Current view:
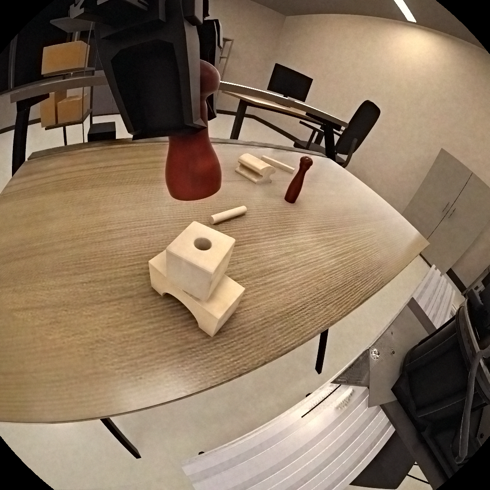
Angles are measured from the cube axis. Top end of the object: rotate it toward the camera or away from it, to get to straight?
Toward

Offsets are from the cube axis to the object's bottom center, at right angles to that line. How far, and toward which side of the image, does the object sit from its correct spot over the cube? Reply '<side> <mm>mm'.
left 7.7mm

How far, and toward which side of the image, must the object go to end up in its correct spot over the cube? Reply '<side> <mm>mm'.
right 7.7mm

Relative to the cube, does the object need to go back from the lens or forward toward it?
Forward toward the lens, 1.7 mm.

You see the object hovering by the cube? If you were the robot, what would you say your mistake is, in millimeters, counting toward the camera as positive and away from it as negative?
-1.7 mm

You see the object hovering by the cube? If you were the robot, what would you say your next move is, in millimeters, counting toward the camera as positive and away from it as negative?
+1.7 mm

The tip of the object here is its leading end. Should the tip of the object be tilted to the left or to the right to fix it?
The tip should be tilted to the left.

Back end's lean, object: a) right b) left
b
